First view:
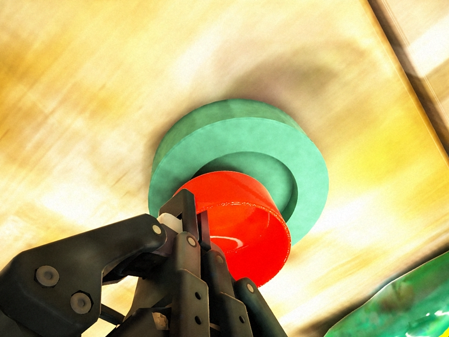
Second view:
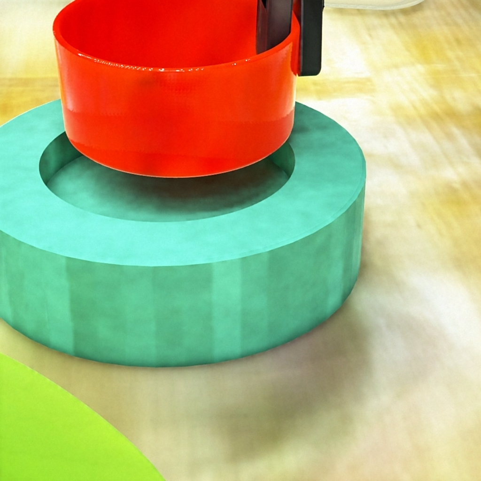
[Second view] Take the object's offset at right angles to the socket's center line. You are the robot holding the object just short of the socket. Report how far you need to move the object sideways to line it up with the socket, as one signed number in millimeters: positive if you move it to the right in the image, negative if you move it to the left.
-4.0 mm
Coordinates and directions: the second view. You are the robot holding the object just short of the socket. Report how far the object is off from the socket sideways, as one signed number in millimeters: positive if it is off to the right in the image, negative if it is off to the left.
+4.0 mm
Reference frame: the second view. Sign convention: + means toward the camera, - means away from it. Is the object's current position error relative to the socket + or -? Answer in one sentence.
The error is -.
